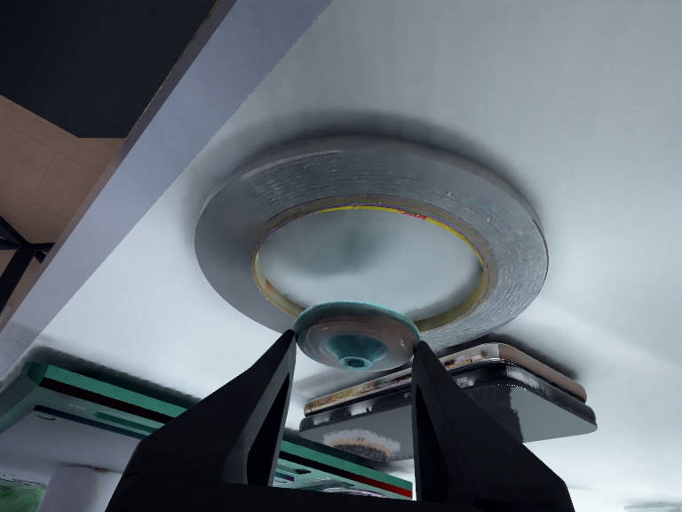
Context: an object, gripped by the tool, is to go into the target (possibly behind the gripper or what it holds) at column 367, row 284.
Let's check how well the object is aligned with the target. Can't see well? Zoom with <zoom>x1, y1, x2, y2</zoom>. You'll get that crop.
<zoom>160, 60, 560, 460</zoom>
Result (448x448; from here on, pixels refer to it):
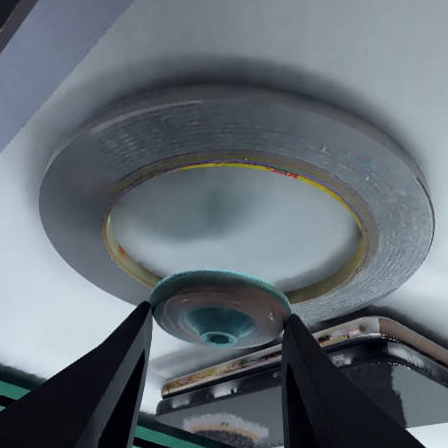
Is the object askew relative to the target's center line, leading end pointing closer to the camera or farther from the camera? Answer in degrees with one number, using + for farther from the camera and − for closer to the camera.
0
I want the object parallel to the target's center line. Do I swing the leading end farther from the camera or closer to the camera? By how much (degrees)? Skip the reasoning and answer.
0°
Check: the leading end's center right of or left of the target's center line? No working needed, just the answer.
left
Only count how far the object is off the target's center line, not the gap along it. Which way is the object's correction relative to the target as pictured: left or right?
Right
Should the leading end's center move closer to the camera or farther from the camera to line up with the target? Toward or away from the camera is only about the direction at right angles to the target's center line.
closer
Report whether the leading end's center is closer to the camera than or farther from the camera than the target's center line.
farther
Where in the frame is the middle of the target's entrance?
(232, 250)
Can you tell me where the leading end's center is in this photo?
(220, 298)
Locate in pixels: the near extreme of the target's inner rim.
(239, 166)
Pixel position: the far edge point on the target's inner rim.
(226, 308)
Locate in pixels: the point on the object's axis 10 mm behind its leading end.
(217, 328)
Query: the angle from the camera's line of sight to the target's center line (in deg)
57
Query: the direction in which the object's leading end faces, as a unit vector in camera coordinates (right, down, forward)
[0.10, -0.81, 0.58]
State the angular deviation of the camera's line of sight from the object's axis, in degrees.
63
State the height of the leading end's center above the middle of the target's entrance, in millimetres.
12.7
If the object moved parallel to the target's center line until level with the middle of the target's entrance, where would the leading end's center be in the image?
(223, 264)
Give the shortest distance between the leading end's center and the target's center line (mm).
8.8
